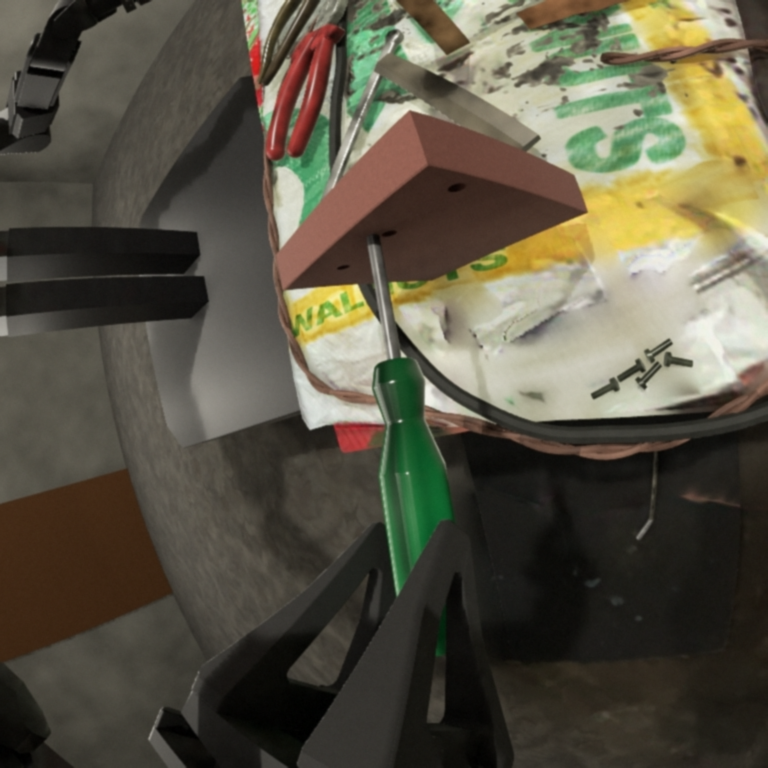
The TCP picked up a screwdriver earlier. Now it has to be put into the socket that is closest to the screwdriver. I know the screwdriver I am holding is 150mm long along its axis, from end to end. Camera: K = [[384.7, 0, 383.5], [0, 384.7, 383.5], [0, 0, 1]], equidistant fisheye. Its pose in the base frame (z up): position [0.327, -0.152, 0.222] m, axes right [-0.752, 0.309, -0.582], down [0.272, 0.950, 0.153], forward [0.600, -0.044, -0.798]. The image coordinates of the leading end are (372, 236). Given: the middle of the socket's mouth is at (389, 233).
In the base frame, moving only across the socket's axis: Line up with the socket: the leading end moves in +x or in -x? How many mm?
-x, 4.0 mm

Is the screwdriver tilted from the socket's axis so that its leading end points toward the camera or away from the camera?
away

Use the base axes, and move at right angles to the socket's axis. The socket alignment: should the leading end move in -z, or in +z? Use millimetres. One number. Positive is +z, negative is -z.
-5.3

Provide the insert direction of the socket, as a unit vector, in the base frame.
[-0.12, -0.99, 0.00]

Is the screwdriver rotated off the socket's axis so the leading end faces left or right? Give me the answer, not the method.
right

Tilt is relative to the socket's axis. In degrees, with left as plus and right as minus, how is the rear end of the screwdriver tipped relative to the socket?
+2.5°

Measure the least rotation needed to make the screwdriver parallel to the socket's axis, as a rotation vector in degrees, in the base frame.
[-11, 1, -4]

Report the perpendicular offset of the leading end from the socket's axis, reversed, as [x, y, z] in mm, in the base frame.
[-4.0, 0.5, -5.3]

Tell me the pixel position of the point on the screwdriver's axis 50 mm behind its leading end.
(395, 365)

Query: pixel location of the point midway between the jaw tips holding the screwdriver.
(419, 529)

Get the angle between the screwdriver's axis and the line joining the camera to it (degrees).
58.6 deg

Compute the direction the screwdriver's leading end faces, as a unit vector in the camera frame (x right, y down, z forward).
[-0.16, -0.97, 0.16]

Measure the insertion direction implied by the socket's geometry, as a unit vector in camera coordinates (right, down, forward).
[-0.22, -0.98, -0.03]

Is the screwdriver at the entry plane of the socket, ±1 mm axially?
yes

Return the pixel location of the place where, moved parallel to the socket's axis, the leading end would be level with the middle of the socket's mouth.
(372, 235)
